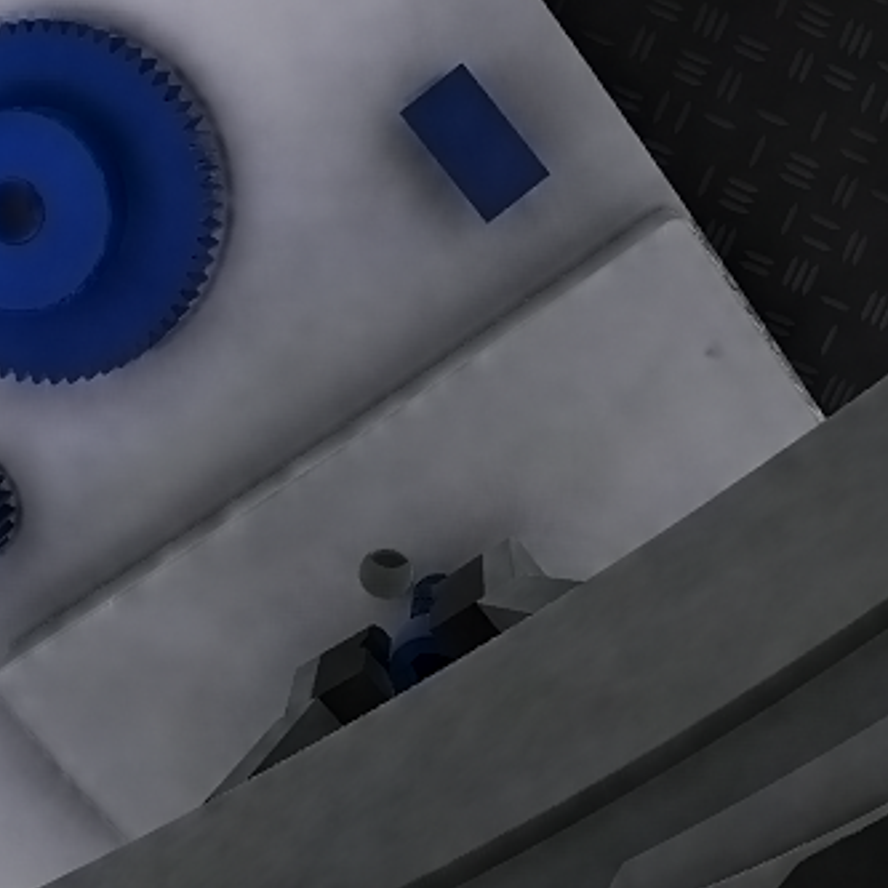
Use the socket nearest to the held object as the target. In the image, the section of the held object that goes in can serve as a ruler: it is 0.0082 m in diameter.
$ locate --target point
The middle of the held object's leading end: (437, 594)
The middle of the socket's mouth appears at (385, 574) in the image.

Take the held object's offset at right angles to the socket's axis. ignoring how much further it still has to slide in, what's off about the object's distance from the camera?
it's too far
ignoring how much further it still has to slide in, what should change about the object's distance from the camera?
make it closer
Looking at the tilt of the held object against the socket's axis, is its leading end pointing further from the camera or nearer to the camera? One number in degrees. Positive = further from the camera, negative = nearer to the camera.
-1.2
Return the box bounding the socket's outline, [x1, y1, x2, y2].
[359, 550, 412, 598]
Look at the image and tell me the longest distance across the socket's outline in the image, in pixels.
53
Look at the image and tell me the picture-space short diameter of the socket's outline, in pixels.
48
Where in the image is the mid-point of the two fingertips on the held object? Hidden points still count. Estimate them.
(434, 632)
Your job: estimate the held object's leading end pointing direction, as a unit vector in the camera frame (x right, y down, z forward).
[0.02, -0.11, 0.99]
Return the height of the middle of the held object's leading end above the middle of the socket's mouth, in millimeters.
2.5
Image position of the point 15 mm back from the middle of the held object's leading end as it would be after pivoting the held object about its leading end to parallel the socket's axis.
(435, 633)
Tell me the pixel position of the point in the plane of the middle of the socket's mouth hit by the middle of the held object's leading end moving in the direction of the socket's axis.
(438, 588)
